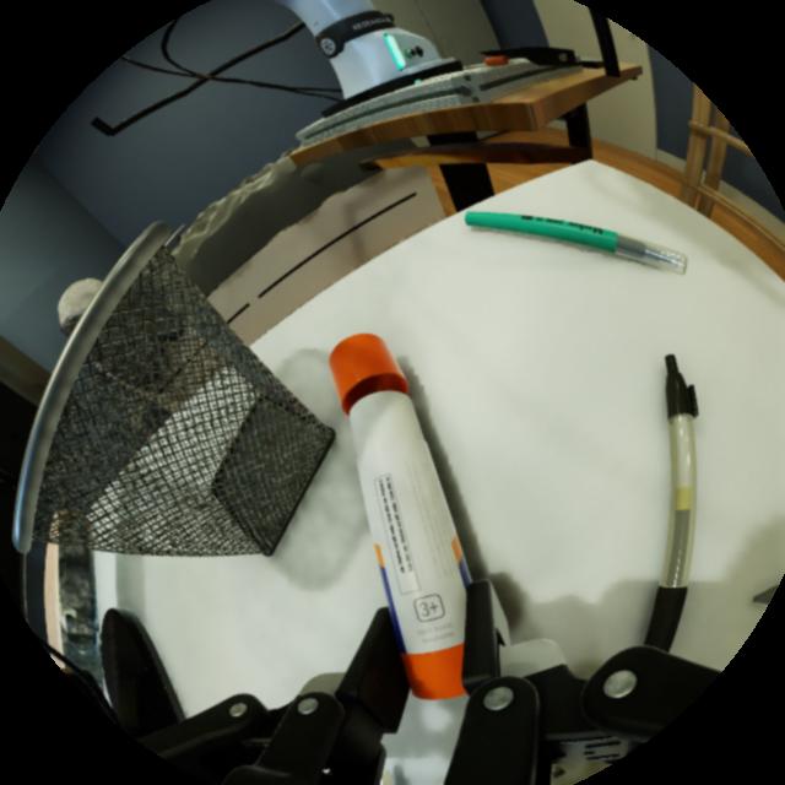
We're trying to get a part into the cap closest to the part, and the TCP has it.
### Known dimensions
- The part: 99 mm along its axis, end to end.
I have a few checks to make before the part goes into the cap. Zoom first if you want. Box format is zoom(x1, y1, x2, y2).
zoom(330, 320, 670, 660)
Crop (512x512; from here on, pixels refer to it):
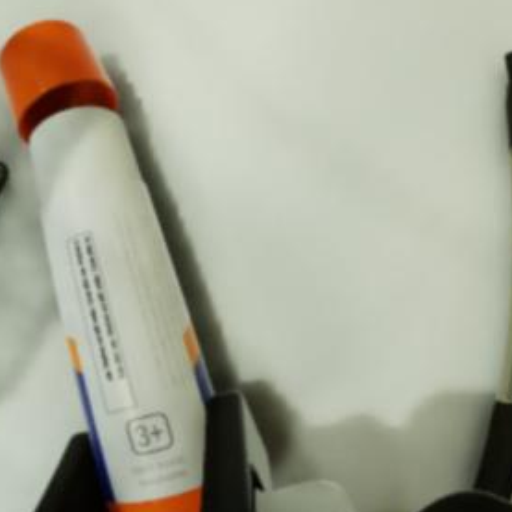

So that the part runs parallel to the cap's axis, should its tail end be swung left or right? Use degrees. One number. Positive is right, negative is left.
7

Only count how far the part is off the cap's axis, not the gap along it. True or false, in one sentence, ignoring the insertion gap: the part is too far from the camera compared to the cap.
True, it is too far from the camera.

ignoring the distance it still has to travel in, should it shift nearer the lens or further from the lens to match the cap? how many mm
nearer the lens, 2.8 mm

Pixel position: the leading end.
[77, 137]

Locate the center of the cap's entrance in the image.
[69, 117]

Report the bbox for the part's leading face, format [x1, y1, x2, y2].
[29, 106, 123, 164]

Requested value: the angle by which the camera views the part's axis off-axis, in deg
56°

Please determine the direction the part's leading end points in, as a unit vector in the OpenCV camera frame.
[-0.23, -0.76, 0.61]

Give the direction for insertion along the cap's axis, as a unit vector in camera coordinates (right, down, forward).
[-0.35, -0.73, 0.59]

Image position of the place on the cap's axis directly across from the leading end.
[75, 131]

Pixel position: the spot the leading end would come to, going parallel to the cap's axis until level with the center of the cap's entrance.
[71, 123]

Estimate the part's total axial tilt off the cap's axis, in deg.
7°
